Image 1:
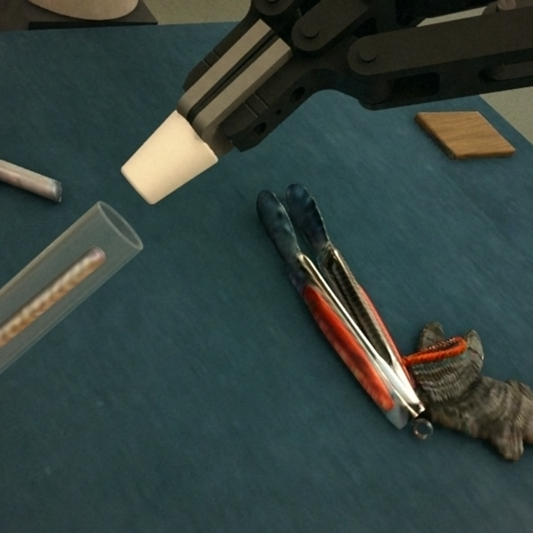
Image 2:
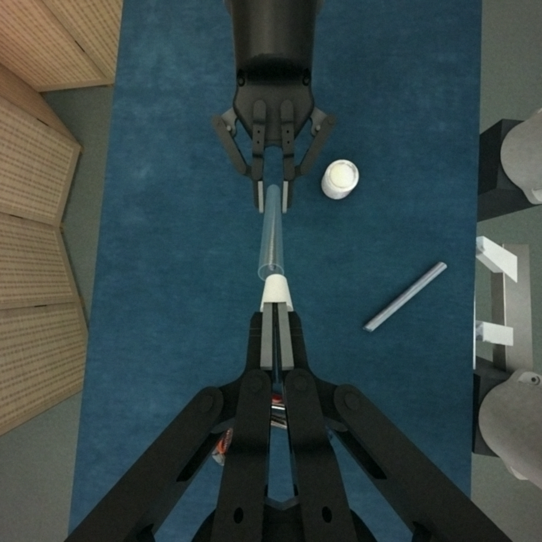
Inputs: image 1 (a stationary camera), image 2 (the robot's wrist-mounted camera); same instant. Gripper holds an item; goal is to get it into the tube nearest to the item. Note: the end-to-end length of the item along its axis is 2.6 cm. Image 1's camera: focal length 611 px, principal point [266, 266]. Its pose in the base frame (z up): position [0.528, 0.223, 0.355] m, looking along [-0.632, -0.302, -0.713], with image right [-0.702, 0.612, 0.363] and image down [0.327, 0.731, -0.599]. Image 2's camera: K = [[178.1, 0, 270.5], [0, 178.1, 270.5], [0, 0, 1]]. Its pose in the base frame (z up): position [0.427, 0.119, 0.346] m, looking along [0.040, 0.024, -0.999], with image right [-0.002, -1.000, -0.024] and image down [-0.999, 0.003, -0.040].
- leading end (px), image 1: [136, 187]
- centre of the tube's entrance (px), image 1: [121, 224]
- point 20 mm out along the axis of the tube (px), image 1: [166, 184]
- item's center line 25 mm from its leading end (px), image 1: [195, 137]
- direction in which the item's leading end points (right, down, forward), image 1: [-0.76, 0.65, 0.00]
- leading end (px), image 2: [276, 280]
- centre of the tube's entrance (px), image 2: [270, 273]
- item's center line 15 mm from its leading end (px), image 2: [276, 297]
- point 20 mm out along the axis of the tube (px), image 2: [270, 292]
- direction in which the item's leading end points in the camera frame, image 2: [0.01, -0.72, 0.69]
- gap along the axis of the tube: 12.2 mm
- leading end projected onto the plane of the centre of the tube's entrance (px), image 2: [276, 269]
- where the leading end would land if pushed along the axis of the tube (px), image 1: [108, 212]
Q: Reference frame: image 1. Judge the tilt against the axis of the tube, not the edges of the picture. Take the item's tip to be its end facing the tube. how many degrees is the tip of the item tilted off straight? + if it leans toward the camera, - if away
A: +4°
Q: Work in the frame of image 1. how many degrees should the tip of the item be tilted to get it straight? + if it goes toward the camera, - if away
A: -4°
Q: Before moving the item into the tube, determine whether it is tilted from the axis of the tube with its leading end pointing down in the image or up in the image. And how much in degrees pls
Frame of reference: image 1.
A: up, 2 degrees
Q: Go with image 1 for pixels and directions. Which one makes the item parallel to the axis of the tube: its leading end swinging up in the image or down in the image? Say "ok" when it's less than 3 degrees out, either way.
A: ok
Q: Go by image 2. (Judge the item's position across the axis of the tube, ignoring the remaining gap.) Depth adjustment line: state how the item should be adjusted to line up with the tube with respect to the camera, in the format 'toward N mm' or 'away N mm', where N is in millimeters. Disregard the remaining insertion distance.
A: away 4.4 mm
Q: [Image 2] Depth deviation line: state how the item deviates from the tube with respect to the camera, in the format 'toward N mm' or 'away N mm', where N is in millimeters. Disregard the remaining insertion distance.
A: toward 4.4 mm
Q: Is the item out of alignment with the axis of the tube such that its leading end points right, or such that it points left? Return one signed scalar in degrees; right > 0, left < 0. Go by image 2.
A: 0
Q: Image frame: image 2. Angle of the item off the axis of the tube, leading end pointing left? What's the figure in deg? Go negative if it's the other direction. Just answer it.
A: 0
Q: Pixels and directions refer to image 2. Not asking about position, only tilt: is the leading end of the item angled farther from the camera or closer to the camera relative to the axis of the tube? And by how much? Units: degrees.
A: closer, 4 degrees
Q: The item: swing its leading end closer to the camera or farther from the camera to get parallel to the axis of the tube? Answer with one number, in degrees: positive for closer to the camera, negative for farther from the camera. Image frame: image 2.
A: -4
